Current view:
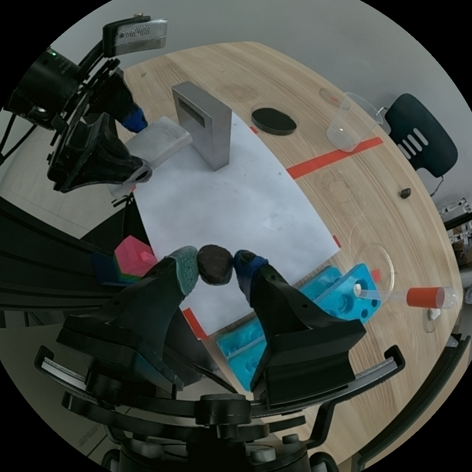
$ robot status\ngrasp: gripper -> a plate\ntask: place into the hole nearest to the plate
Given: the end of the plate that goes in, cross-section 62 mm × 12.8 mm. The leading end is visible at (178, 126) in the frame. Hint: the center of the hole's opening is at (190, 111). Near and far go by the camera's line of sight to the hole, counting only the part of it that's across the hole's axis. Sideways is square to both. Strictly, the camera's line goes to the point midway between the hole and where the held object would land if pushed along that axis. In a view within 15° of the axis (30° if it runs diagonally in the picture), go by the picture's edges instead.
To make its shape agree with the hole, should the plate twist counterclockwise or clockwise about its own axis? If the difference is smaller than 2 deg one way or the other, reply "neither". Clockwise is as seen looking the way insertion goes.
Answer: Clockwise
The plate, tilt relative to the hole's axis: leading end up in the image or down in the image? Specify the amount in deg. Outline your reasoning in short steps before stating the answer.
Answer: Leading end at (178, 126)
50 mm back along its center line: (142, 151)
If it were straight, that would be at (140, 148)
The difference has a component of 4.3 px down in the image
At about 0.84 px/mm, that's 4.3 / 0.84 = 5.1 mm
Its rear end leans asin(5.1 / 50) = 6° that way, so its leading end points up in the image
Answer: 6 deg up
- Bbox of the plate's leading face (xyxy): [165, 114, 194, 141]
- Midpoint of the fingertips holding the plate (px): (150, 152)
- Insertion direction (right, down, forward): [0.79, -0.57, 0.21]
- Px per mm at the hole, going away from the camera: 0.3
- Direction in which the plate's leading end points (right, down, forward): [0.74, -0.65, 0.17]
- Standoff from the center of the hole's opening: 21.1 mm
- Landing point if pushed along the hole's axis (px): (194, 119)
